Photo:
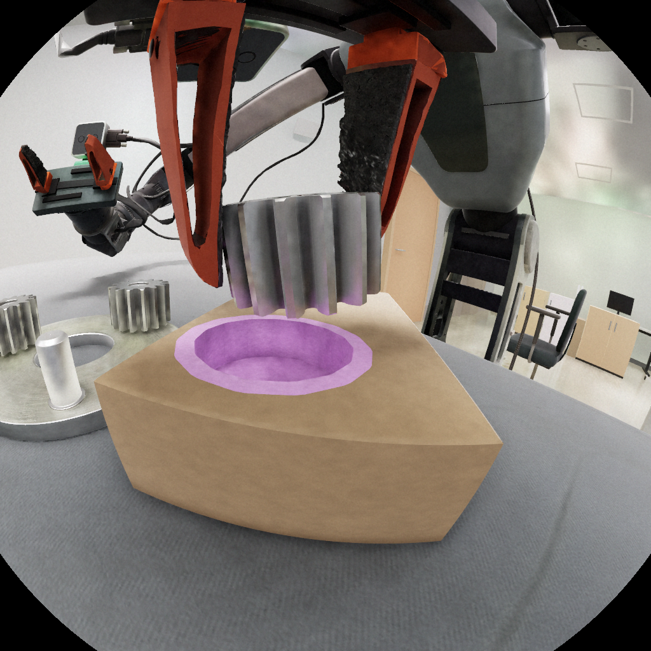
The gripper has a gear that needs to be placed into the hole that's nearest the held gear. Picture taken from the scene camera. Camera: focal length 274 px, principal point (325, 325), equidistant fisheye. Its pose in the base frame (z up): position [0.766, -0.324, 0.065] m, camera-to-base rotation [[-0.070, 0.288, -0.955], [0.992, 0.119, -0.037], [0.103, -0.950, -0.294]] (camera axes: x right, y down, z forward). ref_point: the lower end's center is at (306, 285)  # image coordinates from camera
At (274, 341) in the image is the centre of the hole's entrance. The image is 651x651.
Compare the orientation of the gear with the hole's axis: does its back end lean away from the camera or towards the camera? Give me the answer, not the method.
towards
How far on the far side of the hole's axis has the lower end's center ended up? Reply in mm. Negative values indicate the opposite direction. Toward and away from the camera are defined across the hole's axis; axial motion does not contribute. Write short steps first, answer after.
Lower end at (306, 285), hole at (274, 341)
Gap along the axis ≈ 16.4 mm
Pushed straight in, it lands at (301, 339)
Its miss has a component of 4.0 px away from the camera
Scale that way ≈ 1.22 px/mm
Offset = 4.0 / 1.22 = 3.3 mm
Answer: +3.3
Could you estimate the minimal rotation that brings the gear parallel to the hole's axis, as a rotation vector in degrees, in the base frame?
[-8, -12, 0]
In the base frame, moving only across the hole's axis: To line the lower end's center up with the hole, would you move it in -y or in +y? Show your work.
Move right ≈ -8.0 mm, along [-0.18, 0.98, 0.00]
Move away from the camera ≈ -3.3 mm, along [-0.98, -0.18, 0.00]
y: -8.0 × 0.98 + -3.3 × -0.18 = -7.2 mm
Answer: -y
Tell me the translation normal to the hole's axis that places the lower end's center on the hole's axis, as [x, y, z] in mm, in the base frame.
[4.6, -7.3, 0.0]
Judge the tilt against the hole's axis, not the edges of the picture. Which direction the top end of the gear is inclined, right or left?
It is inclined to the left.
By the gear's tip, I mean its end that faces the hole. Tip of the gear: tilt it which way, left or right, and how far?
10° to the left
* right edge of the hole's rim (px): (352, 346)
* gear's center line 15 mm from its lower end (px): (301, 233)
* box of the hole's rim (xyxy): [194, 319, 353, 381]
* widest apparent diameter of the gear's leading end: 148 px
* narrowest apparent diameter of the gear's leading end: 53 px
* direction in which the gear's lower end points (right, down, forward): [0.06, 0.88, 0.48]
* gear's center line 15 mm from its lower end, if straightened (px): (311, 232)
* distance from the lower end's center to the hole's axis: 8.6 mm
